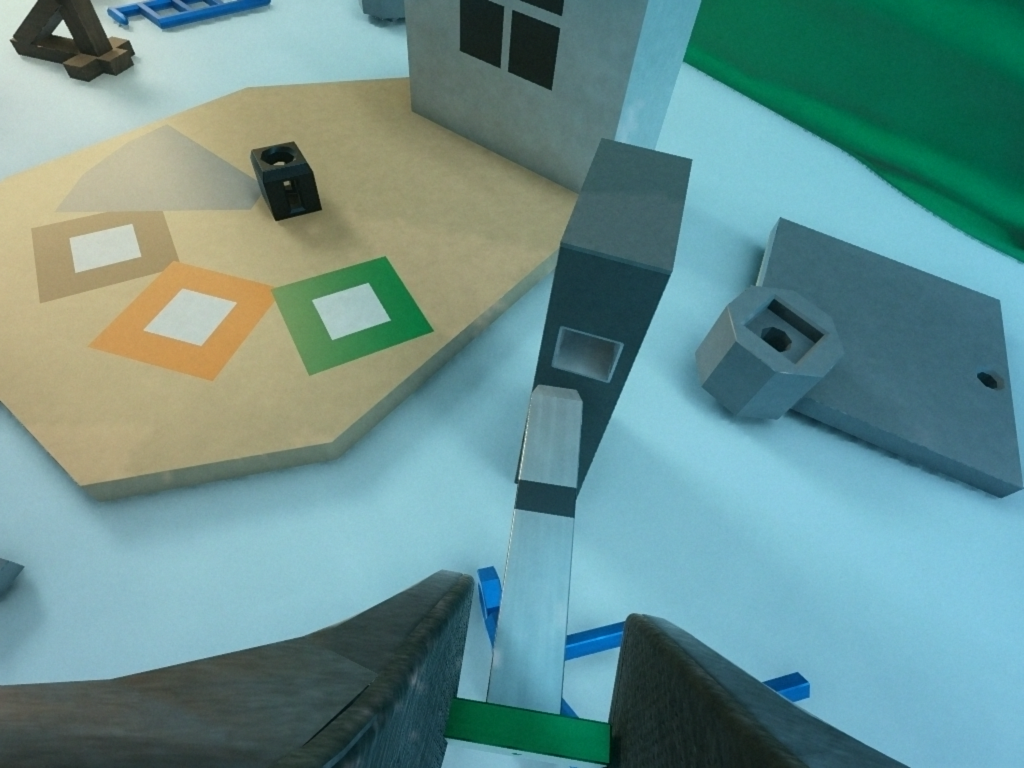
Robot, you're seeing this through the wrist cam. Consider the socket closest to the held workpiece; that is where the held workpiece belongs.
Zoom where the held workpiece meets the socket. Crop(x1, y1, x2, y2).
crop(340, 240, 690, 590)
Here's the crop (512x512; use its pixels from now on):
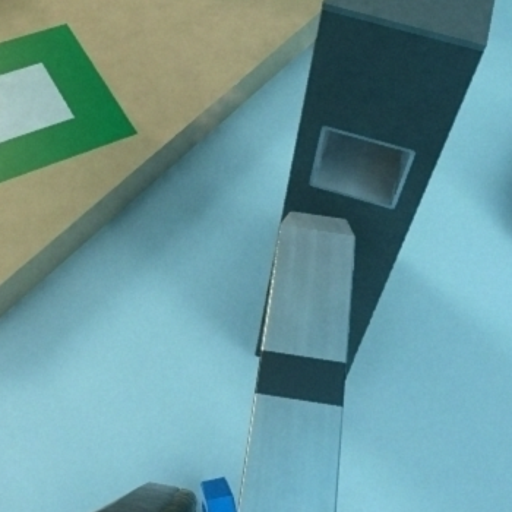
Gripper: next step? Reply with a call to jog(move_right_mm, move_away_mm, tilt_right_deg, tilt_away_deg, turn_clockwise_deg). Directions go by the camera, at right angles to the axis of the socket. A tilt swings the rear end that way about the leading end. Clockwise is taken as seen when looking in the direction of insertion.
jog(3.7, -5.7, -9, 1, 2)
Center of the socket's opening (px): (359, 169)
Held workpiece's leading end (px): (315, 230)
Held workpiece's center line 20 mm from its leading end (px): (302, 348)
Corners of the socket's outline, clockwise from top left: (325, 129), (411, 152), (391, 206), (312, 183)
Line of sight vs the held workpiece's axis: 53°
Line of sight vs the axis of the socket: 48°
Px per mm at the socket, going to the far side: 4.4
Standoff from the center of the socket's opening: 9.3 mm
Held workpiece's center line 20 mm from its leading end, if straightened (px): (279, 343)
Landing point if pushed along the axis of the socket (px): (329, 185)
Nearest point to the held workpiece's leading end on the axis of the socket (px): (346, 215)
